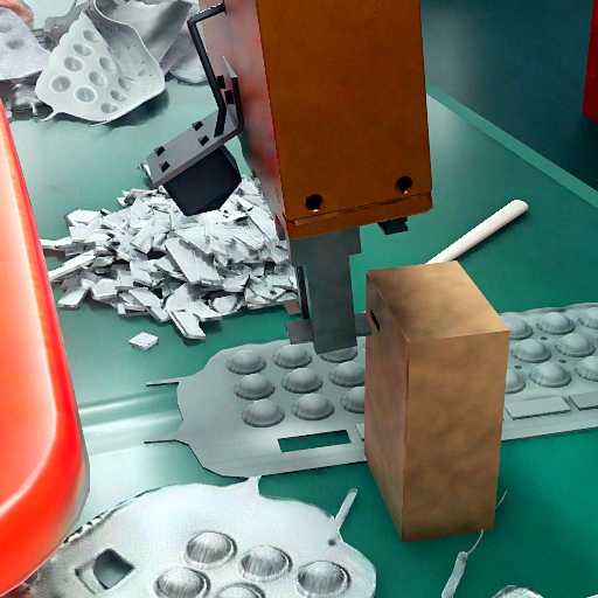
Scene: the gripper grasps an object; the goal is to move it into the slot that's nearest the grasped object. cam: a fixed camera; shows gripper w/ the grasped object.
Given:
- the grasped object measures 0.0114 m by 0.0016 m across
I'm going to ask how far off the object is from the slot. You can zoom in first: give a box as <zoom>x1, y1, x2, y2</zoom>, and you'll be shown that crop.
<zoom>270, 240, 440, 410</zoom>
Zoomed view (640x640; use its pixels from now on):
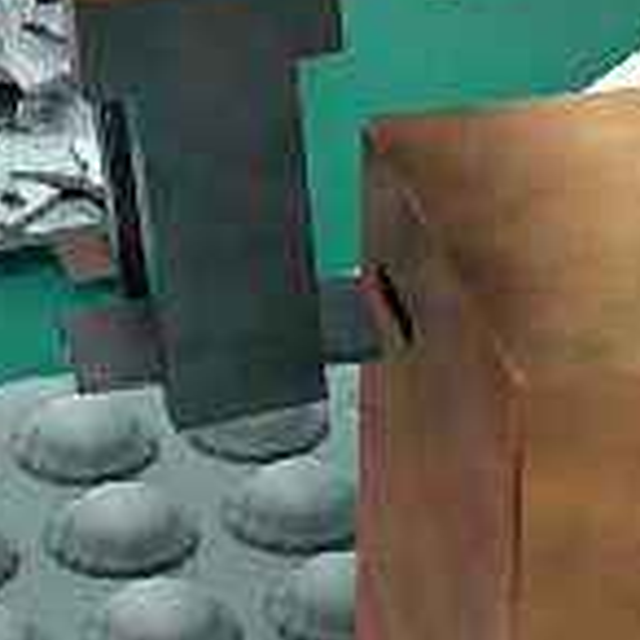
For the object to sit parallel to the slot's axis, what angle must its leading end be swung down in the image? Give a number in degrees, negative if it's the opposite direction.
0
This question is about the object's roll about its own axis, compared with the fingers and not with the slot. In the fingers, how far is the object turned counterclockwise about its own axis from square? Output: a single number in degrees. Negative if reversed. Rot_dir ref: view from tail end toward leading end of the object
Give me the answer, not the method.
-17
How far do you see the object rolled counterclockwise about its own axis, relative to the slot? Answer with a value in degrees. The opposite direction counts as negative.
-16
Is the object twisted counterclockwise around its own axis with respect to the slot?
no
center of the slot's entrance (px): (395, 304)
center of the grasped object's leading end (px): (371, 316)
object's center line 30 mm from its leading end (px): (87, 349)
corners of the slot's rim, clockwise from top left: (378, 258), (412, 319), (412, 351), (378, 289)
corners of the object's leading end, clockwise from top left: (358, 273), (385, 350), (384, 361), (356, 284)
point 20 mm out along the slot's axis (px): (206, 326)
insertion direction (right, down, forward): [0.98, -0.11, 0.17]
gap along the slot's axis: 3 mm
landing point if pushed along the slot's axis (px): (395, 314)
